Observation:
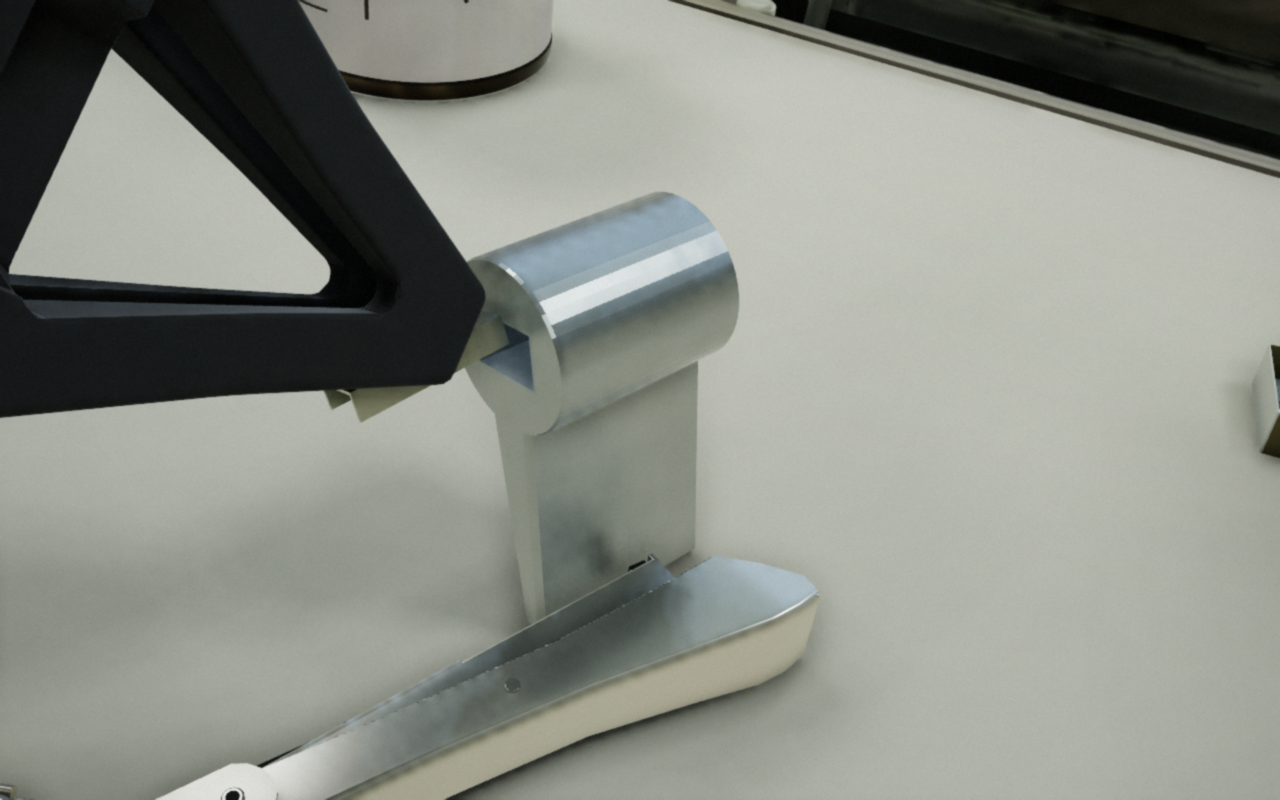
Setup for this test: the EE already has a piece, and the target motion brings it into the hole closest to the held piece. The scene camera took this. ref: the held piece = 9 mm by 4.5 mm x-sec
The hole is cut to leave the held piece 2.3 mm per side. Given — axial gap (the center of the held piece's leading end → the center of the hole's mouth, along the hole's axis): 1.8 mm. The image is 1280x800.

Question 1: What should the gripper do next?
Swing the piece's back end 4.6 degrees up in the image and 2.3 degrees closer to the camera, pivoting on its leading end. Roll it 10.7 degrees clockwise, as seen from its back end. Shift the piece 4 mm down in the image and 2 mm farther from the camera. Then slide it straight in.
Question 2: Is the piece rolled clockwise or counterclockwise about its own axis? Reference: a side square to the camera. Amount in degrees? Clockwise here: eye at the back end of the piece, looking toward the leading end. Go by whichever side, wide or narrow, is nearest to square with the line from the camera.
clockwise, 22.3 degrees
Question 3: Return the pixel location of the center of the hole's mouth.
(503,348)
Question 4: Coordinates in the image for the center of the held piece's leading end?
(487,325)
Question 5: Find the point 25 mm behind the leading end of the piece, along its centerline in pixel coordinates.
(340,401)
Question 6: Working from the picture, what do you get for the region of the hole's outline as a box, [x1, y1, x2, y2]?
[473, 307, 534, 391]
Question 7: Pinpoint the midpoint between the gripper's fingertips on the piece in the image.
(444,330)
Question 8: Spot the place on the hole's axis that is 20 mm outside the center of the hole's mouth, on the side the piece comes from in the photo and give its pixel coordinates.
(386,398)
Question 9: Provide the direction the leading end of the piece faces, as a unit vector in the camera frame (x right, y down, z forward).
[0.73, -0.44, 0.52]
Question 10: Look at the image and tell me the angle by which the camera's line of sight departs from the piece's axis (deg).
63.4 degrees
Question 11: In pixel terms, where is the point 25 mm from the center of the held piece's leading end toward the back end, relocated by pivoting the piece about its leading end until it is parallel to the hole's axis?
(335,386)
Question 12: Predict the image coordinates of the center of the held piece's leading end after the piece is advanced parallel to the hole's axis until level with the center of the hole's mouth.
(497,321)
